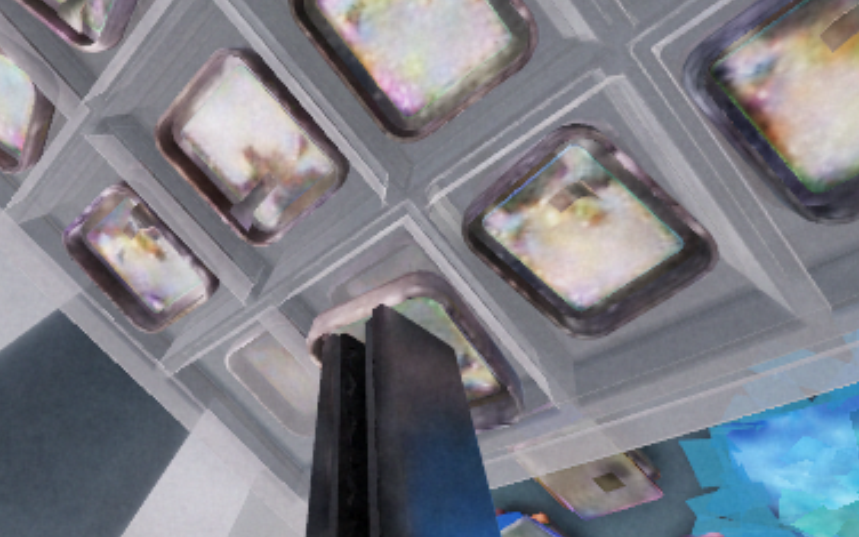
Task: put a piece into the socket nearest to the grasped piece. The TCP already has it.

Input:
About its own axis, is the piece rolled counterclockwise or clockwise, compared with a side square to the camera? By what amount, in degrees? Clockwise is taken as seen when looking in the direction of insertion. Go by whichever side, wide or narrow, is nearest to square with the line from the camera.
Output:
36° counterclockwise

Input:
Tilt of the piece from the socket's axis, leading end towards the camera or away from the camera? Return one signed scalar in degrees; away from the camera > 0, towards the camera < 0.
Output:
-5

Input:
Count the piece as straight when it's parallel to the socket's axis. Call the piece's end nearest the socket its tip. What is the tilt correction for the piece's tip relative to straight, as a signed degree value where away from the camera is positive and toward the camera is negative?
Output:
+5°

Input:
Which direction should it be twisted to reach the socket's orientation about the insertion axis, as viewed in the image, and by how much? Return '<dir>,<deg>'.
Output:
counterclockwise,7

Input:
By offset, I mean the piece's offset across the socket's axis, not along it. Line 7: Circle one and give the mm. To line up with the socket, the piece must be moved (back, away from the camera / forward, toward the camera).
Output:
Back, away from the camera, 8 mm

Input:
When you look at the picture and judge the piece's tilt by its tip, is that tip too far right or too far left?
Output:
The tip is too far left.

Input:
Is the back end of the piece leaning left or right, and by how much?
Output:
Right, 5°
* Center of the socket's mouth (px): x=407, y=358
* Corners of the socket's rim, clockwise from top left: x=269, y=310, x=403, y=223, x=560, y=411, x=410, y=463
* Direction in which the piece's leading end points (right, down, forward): [0.19, -0.48, 0.86]
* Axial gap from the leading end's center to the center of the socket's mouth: 5 mm
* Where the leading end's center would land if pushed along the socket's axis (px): x=418, y=337
